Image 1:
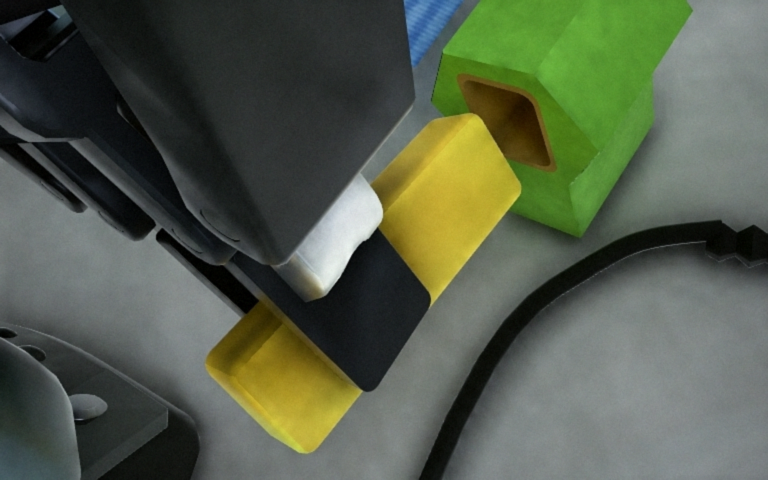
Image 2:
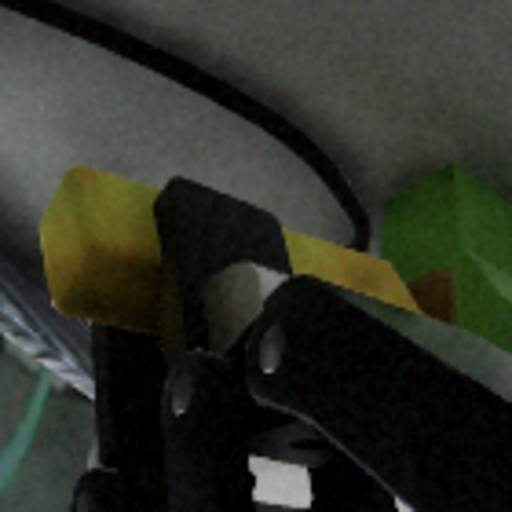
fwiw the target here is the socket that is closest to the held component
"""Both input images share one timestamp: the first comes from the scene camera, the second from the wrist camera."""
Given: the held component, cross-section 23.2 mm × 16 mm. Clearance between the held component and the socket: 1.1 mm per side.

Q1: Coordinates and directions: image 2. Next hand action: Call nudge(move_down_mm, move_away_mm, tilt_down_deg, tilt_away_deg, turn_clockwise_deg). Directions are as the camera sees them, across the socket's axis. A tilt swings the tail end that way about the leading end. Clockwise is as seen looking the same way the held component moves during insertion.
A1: nudge(0.1, 1.5, -10, 6, 25)
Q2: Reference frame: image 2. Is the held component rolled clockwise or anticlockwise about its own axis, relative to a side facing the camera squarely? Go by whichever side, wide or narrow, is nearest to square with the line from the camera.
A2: clockwise
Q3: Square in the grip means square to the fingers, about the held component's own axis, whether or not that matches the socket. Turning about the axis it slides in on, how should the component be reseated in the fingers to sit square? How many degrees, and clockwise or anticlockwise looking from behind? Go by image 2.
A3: 8 degrees clockwise
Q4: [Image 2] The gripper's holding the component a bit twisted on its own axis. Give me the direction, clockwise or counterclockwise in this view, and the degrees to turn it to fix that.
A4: Clockwise, 8°
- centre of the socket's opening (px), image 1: (507, 124)
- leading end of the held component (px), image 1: (480, 151)
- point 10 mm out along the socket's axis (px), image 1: (484, 158)
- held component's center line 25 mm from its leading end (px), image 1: (414, 226)
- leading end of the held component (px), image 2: (393, 321)
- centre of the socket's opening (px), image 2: (418, 335)
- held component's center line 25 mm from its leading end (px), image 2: (300, 297)
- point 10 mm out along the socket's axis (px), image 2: (386, 318)
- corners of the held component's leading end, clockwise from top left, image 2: (392, 260), (438, 333), (393, 384), (352, 310)
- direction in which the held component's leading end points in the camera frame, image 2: [0.78, 0.23, 0.59]
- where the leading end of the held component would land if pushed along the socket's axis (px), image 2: (423, 337)
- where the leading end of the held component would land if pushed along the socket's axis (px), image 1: (502, 121)
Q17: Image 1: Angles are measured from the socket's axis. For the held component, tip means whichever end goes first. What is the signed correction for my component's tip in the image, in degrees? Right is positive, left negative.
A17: -5°
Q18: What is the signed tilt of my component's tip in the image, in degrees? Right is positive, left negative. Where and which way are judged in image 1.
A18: 5°
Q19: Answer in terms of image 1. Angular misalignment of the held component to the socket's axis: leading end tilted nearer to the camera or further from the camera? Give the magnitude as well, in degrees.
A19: 11° further
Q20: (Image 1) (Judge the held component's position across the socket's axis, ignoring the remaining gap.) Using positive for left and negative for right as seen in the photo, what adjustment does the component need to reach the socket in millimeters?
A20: -2 mm
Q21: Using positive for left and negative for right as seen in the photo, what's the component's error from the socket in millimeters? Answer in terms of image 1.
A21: +2 mm
